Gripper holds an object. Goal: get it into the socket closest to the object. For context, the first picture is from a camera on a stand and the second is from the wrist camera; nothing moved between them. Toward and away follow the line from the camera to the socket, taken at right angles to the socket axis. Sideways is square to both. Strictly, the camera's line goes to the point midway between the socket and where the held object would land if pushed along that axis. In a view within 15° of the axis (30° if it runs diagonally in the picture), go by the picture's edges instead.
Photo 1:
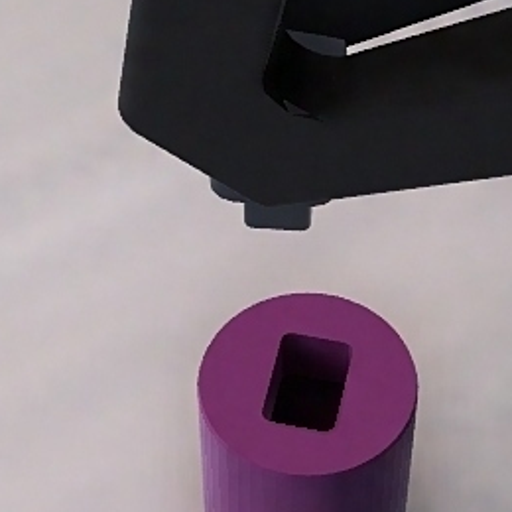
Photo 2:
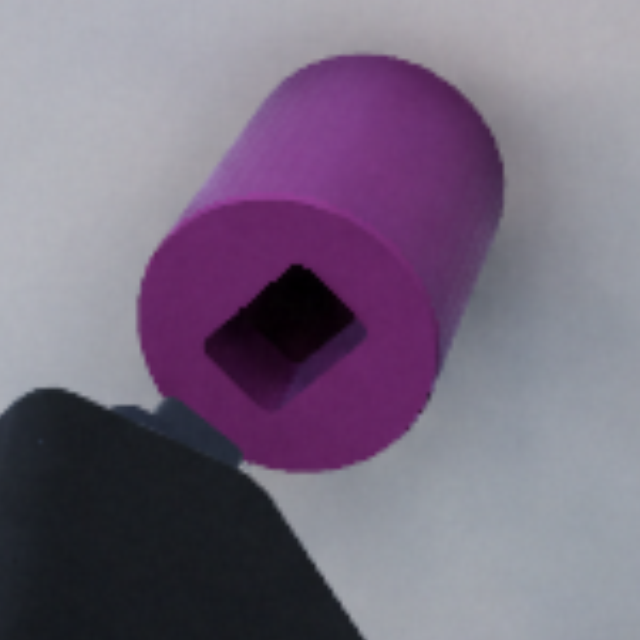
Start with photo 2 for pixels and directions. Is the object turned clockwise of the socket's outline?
No.
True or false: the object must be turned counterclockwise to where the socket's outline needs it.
False
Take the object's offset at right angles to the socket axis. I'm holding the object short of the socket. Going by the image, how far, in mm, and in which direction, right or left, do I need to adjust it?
2 mm, right
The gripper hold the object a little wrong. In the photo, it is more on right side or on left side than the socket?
Left side
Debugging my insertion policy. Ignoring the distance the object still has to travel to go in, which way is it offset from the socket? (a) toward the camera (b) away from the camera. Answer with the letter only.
a
